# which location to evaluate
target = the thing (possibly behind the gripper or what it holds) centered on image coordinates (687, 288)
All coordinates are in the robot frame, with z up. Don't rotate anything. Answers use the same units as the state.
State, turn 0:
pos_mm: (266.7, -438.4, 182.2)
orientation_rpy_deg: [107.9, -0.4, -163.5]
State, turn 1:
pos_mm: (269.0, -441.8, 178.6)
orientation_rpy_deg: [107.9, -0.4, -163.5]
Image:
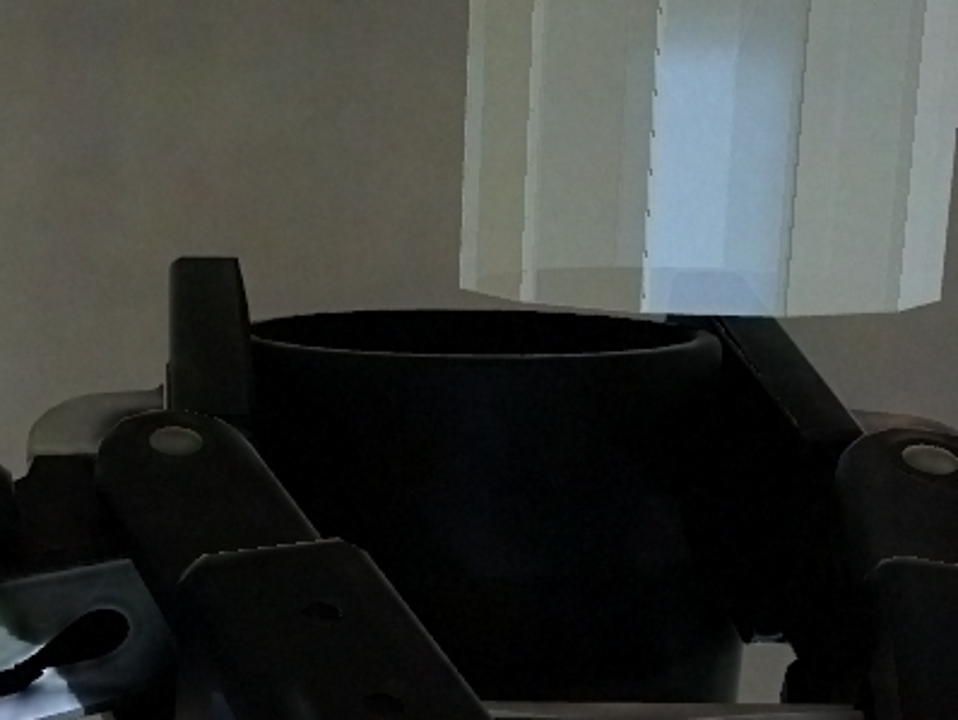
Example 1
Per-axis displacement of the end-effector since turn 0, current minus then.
(2.3, -3.4, -3.6)
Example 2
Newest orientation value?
[107.9, -0.4, -163.5]
